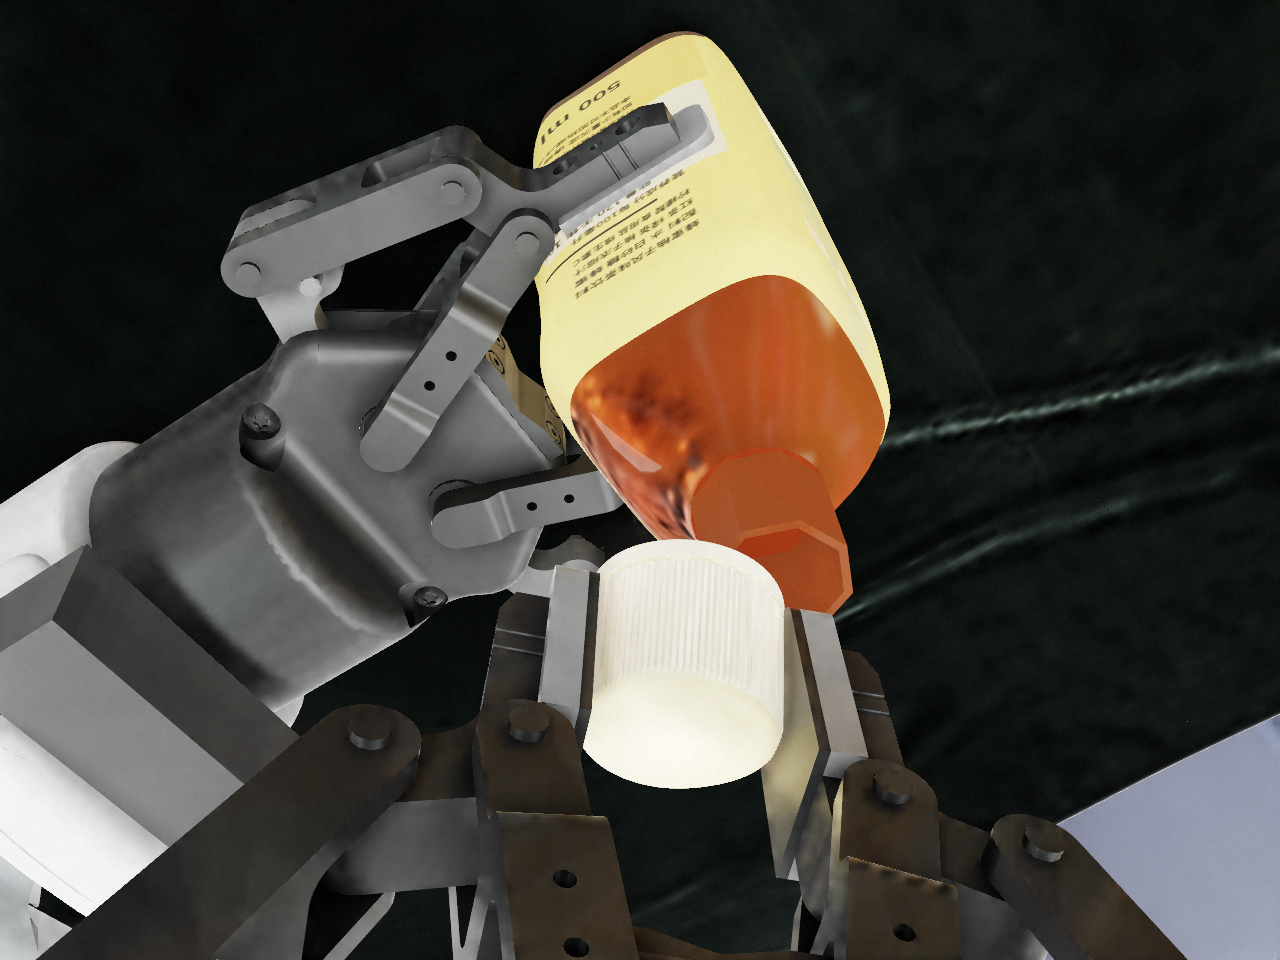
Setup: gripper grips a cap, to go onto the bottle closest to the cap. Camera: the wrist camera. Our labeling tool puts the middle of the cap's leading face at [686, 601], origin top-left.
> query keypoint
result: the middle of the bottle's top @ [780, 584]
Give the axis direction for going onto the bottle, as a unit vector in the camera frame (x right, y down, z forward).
[-0.09, -0.54, 0.84]
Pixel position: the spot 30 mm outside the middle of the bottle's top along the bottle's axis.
[816, 710]
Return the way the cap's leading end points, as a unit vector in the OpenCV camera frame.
[0.07, -0.71, 0.70]
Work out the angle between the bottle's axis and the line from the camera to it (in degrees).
38°
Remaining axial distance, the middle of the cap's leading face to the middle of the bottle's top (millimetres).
5 mm
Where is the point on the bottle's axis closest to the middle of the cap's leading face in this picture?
[785, 601]
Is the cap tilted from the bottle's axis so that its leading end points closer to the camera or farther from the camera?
Closer
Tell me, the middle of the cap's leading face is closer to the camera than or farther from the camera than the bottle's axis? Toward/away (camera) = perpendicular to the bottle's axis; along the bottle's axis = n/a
Closer
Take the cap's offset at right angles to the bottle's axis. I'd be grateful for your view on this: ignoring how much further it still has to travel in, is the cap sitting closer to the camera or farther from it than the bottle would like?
closer
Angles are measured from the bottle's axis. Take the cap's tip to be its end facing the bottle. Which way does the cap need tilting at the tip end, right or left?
Left
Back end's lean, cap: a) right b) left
b
